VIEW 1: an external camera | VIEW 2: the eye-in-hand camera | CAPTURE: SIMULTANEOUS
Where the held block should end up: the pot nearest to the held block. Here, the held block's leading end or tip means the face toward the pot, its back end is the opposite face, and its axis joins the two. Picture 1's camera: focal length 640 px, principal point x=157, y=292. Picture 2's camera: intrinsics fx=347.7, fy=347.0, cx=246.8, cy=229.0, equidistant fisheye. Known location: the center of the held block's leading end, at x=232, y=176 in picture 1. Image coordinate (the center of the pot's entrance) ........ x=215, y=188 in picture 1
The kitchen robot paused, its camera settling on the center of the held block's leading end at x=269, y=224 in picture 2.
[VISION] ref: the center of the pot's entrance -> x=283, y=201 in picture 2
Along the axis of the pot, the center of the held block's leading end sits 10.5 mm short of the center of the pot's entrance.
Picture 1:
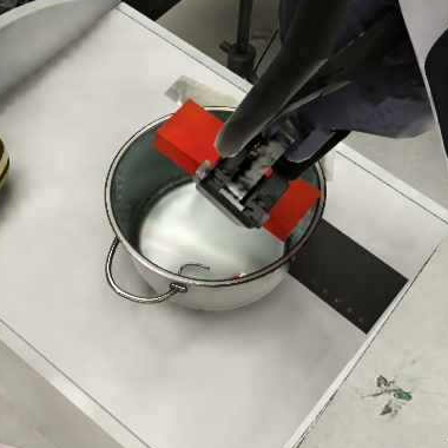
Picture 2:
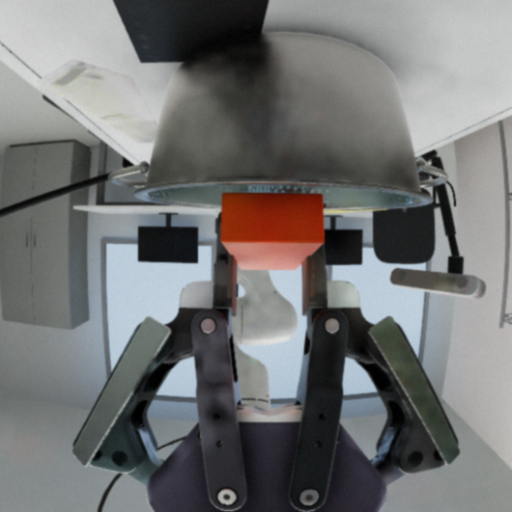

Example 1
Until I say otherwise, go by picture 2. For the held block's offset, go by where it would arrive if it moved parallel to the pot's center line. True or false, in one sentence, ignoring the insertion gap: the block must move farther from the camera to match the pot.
True, it must move farther from the camera.
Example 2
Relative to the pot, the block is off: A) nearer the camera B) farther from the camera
A
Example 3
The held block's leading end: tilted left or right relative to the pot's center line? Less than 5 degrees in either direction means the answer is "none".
none
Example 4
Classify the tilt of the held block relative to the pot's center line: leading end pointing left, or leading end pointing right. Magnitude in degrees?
1 degree left
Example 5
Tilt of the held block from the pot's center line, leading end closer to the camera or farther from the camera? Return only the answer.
Farther
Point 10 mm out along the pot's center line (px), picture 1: x=216, y=177
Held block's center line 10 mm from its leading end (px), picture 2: x=269, y=249
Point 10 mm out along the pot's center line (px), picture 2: x=282, y=224
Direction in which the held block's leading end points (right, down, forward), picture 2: [0.02, -0.98, 0.20]
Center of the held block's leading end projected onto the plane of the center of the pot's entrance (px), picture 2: x=270, y=199
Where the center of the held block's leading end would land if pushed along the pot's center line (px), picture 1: x=231, y=187
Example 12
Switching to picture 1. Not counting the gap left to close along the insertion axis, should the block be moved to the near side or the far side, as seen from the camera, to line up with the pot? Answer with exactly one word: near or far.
near
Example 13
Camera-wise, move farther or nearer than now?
Nearer
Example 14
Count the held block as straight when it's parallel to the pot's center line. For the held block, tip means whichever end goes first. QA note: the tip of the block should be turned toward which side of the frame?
Right
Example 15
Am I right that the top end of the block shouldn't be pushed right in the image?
Yes
